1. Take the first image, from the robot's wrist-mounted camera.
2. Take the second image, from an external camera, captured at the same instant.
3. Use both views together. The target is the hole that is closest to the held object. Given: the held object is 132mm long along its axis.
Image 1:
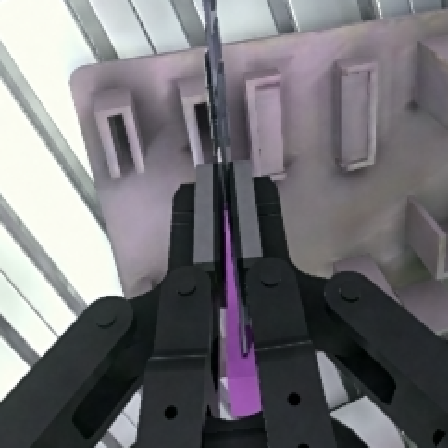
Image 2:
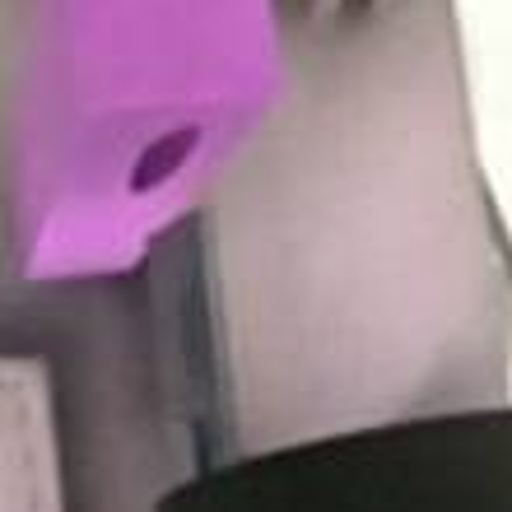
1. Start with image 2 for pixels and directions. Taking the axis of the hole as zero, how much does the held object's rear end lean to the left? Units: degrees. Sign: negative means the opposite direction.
1
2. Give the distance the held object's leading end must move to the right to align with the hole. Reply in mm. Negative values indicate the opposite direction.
-1
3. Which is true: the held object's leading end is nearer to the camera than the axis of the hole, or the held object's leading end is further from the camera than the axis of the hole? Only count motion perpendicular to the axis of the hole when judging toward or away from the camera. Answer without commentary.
Nearer
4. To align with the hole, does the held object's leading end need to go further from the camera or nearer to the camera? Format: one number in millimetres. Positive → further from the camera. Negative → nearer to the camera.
6
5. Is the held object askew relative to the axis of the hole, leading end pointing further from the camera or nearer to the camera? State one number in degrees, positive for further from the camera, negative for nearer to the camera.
-4
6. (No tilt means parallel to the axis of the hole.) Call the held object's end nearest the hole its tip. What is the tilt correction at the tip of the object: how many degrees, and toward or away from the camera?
4° away from the camera
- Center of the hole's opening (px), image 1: [244, 324]
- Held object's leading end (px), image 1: [244, 322]
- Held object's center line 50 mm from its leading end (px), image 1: [232, 208]
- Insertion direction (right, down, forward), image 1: [0.07, 0.87, 0.49]
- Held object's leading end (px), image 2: [175, 222]
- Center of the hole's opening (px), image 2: [160, 162]
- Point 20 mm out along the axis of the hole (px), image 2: [183, 349]
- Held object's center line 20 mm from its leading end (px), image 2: [195, 420]
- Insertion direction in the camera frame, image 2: [-0.12, -0.99, 0.12]
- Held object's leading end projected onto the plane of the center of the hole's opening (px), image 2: [166, 149]
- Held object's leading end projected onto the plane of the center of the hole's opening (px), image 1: [246, 336]
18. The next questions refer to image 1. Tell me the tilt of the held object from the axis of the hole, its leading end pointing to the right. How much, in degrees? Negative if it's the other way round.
0
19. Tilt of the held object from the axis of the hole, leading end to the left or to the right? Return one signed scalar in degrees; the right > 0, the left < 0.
0
